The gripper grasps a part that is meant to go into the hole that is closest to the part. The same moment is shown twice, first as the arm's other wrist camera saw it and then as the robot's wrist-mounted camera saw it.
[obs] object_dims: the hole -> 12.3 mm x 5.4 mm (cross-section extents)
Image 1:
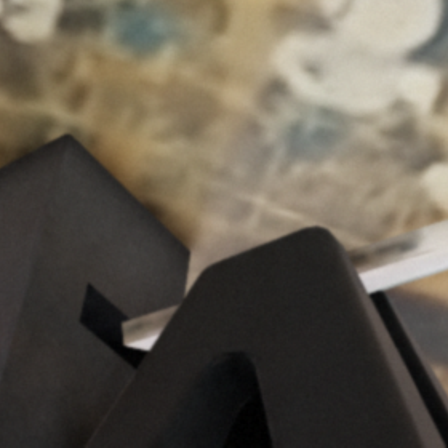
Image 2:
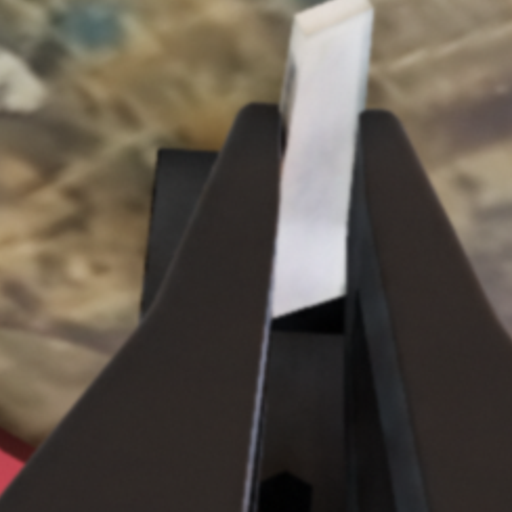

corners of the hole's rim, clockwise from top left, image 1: (88, 282), (156, 342), (150, 382), (79, 321)
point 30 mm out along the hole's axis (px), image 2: (310, 81)
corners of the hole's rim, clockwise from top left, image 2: (227, 282), (355, 289), (355, 335), (224, 327)
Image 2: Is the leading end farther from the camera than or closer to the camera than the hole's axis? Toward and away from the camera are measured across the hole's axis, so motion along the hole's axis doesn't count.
closer
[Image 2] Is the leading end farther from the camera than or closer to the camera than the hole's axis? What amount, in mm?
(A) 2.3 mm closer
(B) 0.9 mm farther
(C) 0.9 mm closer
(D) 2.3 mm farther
A
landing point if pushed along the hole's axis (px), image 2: (295, 329)
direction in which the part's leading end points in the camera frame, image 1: [-0.80, 0.34, 0.50]
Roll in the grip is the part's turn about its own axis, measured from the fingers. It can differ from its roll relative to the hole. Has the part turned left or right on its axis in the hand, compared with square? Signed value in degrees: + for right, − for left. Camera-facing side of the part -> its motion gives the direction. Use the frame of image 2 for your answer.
24.0
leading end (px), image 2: (297, 299)
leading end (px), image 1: (150, 340)
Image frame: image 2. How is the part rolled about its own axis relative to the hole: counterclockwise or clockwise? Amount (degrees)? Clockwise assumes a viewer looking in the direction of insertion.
counterclockwise, 24.6 deg
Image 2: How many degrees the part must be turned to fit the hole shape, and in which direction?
24.6° clockwise
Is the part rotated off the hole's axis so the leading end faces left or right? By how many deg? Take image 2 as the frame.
left, 1.1 deg
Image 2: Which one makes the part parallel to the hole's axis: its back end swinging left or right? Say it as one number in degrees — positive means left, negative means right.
1.1
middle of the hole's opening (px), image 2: (290, 308)
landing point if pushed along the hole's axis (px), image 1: (119, 352)
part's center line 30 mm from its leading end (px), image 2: (325, 73)
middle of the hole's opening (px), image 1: (119, 332)
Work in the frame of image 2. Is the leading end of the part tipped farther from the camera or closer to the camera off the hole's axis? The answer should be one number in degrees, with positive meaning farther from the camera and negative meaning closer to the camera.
2.0
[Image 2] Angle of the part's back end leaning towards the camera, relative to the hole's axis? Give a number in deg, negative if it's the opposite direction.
2.0
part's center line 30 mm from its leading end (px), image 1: (407, 257)
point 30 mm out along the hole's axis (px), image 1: (359, 239)
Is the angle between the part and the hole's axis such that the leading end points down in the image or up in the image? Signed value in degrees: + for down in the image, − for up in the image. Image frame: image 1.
-2.1
